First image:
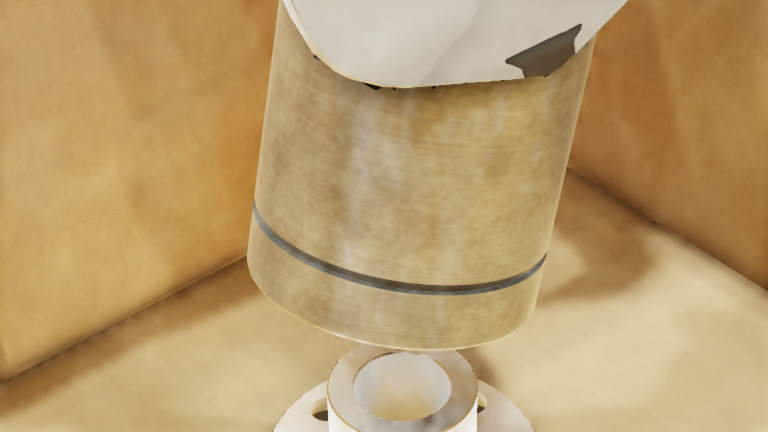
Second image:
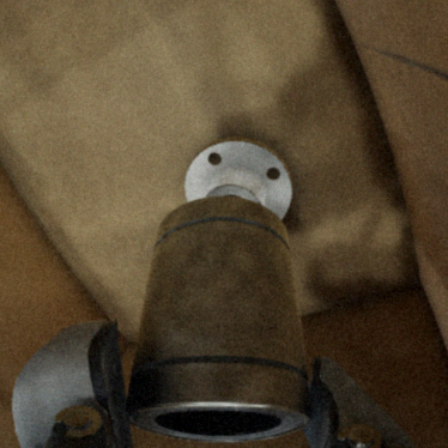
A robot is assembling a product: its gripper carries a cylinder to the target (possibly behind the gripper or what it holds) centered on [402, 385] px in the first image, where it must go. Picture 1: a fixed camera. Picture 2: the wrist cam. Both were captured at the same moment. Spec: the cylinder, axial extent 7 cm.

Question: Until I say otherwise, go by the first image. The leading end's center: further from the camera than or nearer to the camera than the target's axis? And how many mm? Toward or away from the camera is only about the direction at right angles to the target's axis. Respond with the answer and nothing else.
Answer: nearer, 0.3 mm
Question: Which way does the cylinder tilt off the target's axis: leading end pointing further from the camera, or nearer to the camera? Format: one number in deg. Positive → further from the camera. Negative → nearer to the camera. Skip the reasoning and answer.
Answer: -12.1
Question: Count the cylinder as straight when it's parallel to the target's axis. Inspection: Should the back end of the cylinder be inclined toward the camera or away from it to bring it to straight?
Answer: The back end should be inclined 12.1° toward the camera.
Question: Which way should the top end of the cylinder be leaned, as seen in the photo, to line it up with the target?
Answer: Left
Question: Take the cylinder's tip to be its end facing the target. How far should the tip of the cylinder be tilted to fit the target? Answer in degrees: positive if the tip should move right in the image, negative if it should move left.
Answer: +9.8°
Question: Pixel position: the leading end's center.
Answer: [391, 275]
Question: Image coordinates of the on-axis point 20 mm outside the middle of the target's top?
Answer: [401, 304]
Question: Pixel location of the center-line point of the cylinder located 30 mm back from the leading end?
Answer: [419, 118]
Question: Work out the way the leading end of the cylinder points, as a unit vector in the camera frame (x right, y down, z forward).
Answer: [-0.15, 0.89, 0.42]
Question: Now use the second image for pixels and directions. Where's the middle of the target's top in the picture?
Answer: [231, 212]
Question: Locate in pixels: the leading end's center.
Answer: [221, 244]
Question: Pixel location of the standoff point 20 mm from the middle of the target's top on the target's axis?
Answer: [224, 237]
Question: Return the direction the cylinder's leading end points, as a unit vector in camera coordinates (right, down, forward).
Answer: [0.05, -0.58, 0.81]
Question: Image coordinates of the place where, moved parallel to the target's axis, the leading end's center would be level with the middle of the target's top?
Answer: [231, 209]
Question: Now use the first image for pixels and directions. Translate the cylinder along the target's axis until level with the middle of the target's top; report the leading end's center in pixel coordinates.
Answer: [393, 386]
